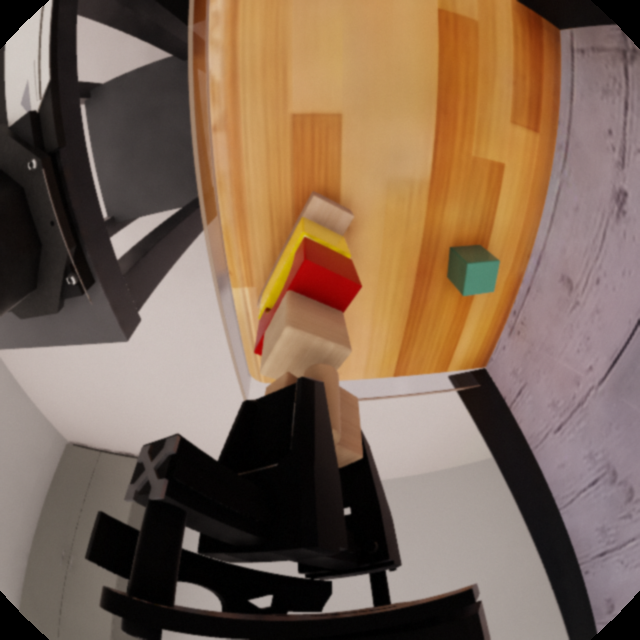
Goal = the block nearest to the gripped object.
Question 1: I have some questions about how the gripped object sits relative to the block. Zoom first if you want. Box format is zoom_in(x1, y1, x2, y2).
zoom_in(200, 220, 420, 440)
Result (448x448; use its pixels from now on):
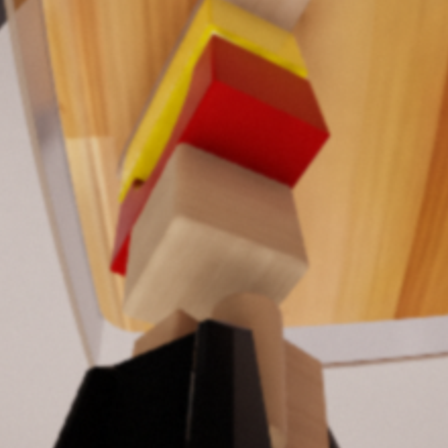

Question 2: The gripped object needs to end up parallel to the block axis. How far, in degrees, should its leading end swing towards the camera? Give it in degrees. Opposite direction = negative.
1

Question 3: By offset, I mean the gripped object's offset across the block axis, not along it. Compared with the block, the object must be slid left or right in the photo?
Left

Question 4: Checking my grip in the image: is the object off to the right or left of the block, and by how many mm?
Right, 2.6 mm

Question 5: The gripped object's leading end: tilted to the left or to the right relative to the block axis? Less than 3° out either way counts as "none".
Right

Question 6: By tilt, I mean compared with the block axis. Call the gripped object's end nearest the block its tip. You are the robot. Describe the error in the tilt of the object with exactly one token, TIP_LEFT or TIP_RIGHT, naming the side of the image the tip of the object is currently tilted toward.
TIP_RIGHT
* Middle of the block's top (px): (212, 294)
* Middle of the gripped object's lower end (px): (229, 351)
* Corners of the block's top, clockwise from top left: (175, 218), (312, 269), (243, 354), (119, 316)
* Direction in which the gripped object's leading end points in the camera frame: [0.02, -0.58, 0.81]
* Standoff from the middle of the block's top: 14.7 mm
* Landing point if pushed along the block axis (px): (226, 294)
